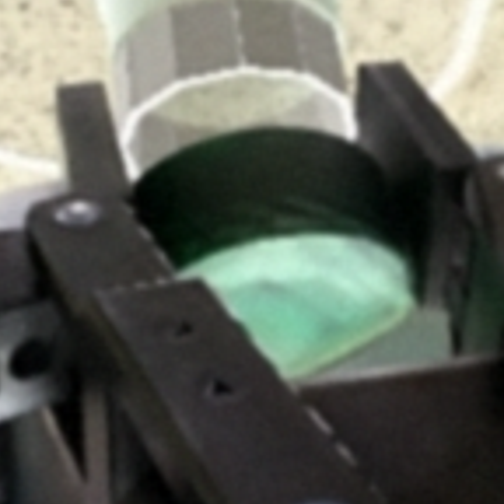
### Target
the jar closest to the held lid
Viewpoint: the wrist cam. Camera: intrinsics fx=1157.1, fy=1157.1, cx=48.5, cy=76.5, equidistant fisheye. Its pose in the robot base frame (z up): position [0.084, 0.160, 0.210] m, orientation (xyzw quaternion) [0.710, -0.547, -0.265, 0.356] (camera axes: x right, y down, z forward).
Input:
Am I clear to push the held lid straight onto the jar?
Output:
Not yet. Swing the held lid's tail end 4 deg to the left and 6 deg further from the camera, pivoting on its leading end. Then slide it straight on.
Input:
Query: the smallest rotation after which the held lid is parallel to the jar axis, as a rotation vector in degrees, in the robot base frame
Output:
[-1, -7, 0]
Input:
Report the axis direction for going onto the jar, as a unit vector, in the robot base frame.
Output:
[0.00, 0.00, -1.00]
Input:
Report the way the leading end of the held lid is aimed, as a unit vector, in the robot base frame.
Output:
[-0.13, 0.02, -0.99]
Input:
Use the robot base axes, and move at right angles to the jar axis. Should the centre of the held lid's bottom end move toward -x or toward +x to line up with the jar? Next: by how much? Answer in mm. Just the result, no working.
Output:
0.2 mm +x
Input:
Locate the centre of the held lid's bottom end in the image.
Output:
[249, 220]
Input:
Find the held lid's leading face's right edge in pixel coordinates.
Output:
[391, 191]
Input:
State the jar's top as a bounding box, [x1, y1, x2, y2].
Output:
[119, 67, 356, 203]
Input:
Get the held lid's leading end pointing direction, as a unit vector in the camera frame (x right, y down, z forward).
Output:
[-0.07, -0.72, 0.69]
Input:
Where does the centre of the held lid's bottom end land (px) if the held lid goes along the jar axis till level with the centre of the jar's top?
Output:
[239, 142]
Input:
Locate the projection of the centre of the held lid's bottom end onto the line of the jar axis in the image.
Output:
[248, 219]
